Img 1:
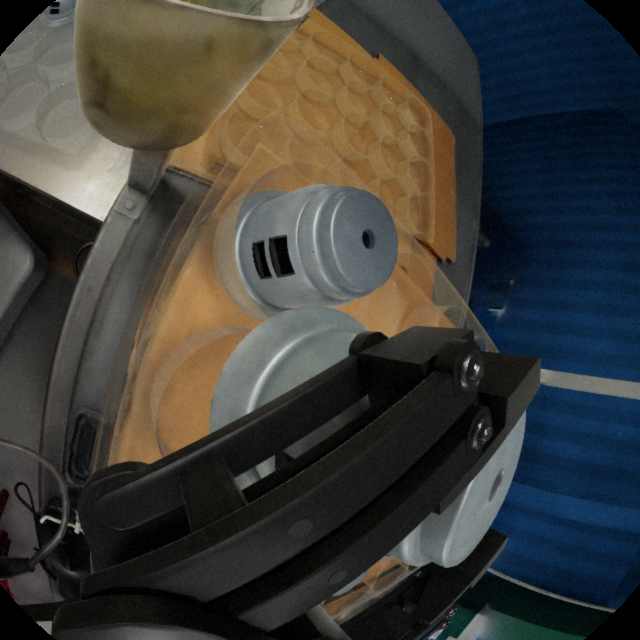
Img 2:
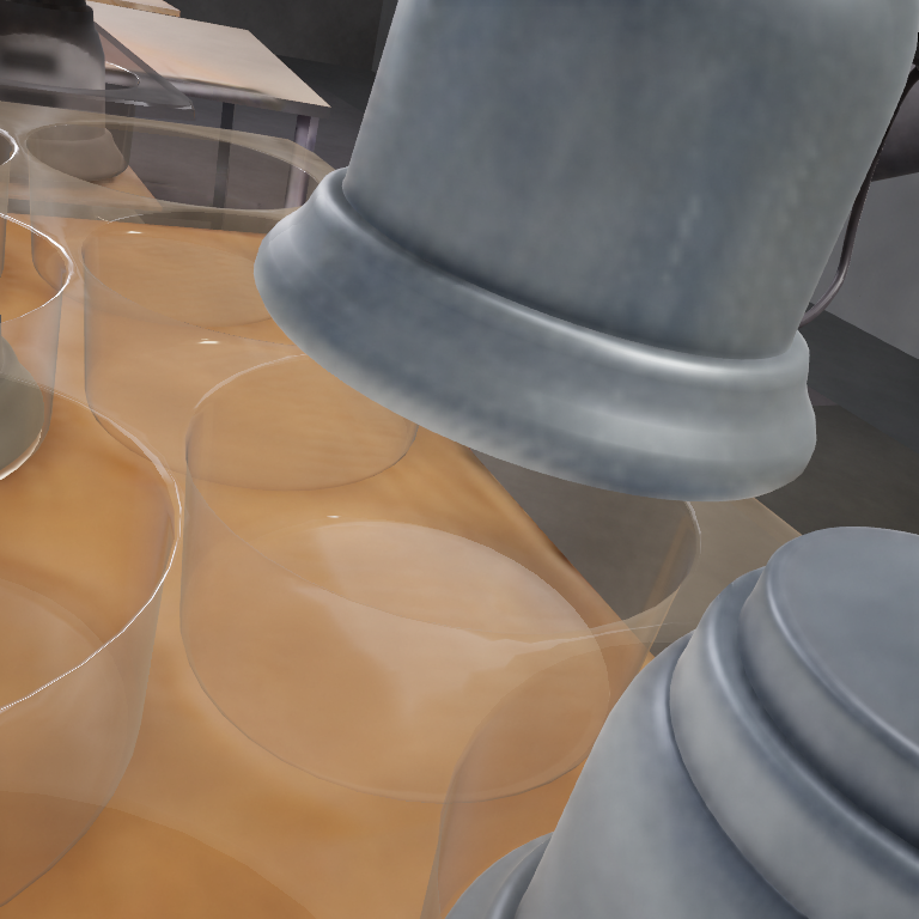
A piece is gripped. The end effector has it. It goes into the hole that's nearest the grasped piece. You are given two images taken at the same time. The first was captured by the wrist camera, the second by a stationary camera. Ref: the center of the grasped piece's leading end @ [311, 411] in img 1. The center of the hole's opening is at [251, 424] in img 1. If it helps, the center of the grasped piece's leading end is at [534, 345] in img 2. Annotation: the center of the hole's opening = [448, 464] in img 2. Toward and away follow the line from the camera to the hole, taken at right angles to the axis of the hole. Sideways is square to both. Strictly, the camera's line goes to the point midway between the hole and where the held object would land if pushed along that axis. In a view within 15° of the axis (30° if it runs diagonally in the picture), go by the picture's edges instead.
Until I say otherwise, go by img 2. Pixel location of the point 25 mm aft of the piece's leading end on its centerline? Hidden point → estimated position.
[590, 196]
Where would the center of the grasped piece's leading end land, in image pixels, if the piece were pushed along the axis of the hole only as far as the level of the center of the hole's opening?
[484, 527]
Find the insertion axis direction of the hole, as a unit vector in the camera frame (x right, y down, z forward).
[-0.22, 0.86, 0.46]
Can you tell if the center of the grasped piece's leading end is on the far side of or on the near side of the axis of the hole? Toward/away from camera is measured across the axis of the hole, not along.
Near side
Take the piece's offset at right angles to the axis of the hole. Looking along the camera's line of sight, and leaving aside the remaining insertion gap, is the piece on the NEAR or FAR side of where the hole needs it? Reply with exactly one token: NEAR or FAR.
NEAR
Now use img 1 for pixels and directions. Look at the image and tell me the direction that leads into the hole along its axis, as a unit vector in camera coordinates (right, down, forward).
[-0.64, -0.09, 0.76]
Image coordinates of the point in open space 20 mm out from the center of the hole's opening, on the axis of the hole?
[270, 440]
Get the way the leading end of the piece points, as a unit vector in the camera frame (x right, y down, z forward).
[-0.60, -0.03, 0.80]
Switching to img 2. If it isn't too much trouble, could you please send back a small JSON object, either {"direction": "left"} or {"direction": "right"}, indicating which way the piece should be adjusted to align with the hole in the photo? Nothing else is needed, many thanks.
{"direction": "left"}
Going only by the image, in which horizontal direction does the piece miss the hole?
Rightward
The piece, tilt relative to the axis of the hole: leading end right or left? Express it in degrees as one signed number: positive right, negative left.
-4.7
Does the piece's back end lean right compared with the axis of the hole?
Yes
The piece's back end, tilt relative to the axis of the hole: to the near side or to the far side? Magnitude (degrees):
1.0 deg to the far side
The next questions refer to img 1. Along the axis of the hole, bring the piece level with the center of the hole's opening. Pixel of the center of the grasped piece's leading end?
[270, 389]
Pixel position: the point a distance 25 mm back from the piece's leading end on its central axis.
[350, 429]
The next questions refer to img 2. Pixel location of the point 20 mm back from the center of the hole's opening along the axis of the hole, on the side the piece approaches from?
[471, 373]
